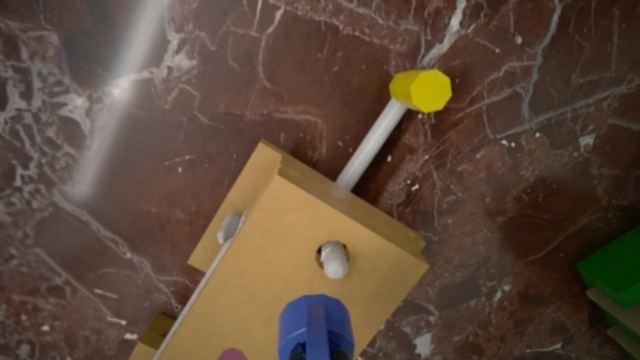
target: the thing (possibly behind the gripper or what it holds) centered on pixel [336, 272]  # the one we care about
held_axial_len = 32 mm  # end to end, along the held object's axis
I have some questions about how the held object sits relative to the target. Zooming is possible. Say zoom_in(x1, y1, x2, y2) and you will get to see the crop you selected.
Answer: zoom_in(240, 210, 390, 360)
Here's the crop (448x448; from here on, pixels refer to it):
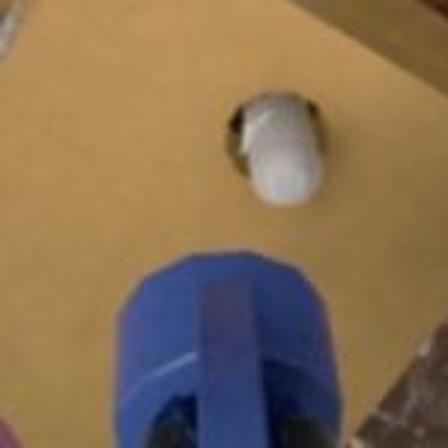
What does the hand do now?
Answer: Swing the held object's tail end 12 deg toward the camera, pivoting on its leading end. Shift the held object 9.2 mm right and 1.5 mm away from the camera. Then guide it straight on.
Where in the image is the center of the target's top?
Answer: (288,186)
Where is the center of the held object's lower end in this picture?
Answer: (222,324)
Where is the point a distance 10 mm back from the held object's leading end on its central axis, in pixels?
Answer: (227,410)
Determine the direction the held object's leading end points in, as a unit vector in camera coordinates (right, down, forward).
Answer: [-0.06, -0.47, 0.88]
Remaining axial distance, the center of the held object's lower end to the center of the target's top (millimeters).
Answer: 27.5 mm
